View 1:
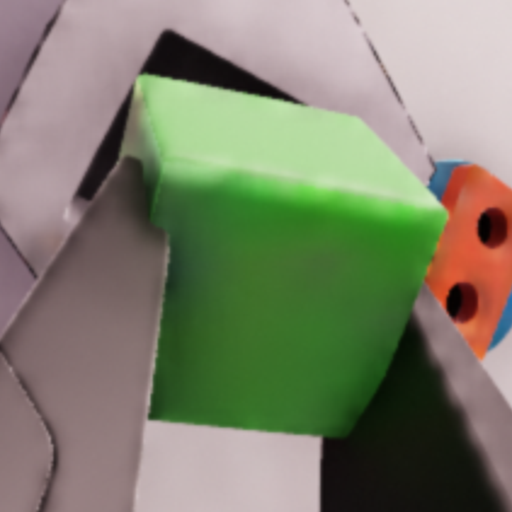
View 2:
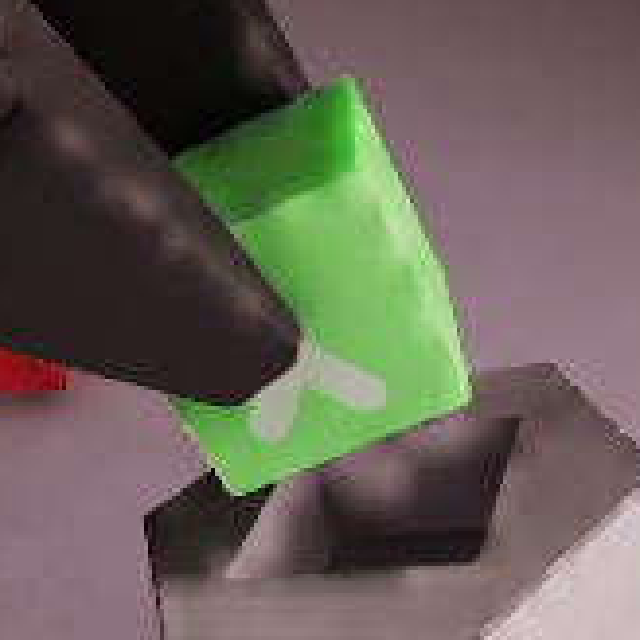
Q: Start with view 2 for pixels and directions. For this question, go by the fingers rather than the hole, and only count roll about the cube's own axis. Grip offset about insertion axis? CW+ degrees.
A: -13°
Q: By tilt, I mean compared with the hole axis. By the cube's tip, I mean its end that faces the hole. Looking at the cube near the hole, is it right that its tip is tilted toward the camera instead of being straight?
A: No
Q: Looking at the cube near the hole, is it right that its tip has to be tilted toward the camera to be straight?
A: Yes
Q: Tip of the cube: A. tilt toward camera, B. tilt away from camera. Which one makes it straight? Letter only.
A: A
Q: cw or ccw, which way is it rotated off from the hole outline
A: ccw
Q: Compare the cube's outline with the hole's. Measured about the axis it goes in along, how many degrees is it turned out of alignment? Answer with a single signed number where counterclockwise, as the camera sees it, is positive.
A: +16 degrees
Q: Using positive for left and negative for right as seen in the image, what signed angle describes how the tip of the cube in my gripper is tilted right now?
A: -9°
